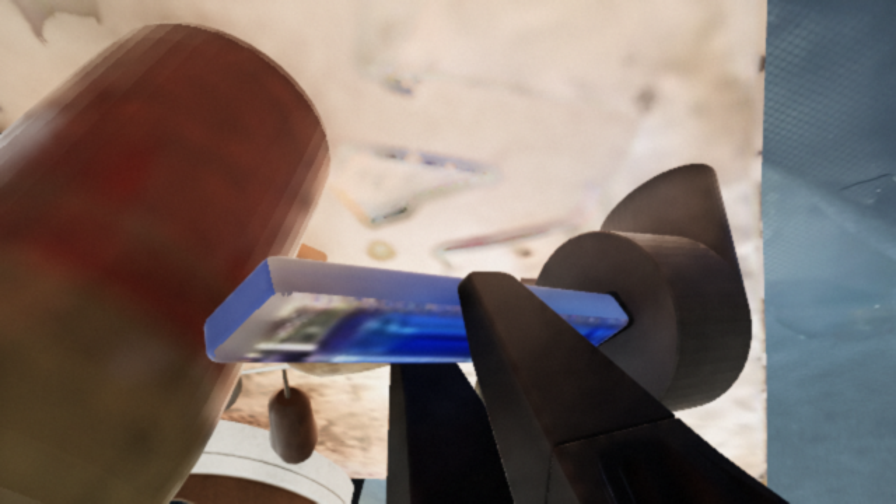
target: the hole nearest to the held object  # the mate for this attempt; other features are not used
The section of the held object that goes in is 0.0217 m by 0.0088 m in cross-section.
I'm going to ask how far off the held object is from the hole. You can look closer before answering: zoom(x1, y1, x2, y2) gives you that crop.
zoom(210, 34, 680, 504)
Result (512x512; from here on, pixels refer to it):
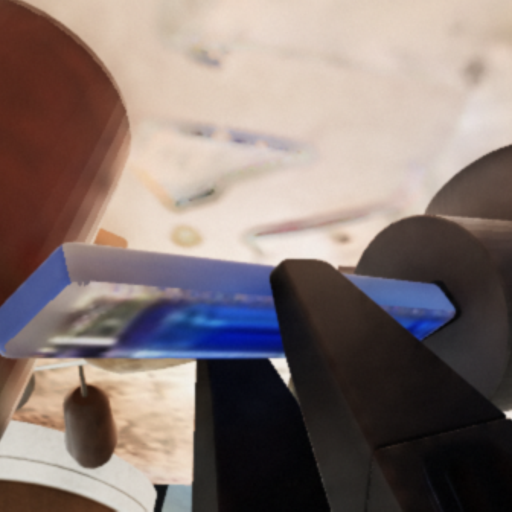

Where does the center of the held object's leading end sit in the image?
[417, 322]

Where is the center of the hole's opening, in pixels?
[416, 318]

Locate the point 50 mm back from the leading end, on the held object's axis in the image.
[215, 311]

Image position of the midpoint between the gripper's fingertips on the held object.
[258, 304]

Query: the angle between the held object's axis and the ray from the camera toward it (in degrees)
41°

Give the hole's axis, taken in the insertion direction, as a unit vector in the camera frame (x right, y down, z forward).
[0.83, 0.03, 0.56]

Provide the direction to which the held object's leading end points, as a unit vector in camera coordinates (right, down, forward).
[0.82, 0.12, 0.56]

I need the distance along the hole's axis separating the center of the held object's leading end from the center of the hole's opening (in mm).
2 mm

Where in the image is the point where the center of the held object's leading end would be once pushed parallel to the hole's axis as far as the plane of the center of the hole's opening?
[423, 322]

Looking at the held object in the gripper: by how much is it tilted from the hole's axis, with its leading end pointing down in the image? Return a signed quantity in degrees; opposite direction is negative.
5

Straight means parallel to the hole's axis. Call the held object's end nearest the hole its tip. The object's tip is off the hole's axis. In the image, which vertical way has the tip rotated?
Down

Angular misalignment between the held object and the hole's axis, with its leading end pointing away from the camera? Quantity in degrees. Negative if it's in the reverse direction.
1

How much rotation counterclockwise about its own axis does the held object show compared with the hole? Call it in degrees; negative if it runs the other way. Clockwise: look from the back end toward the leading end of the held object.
4

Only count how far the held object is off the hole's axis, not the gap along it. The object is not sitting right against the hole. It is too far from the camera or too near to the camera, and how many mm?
Too near to the camera, by 2 mm.
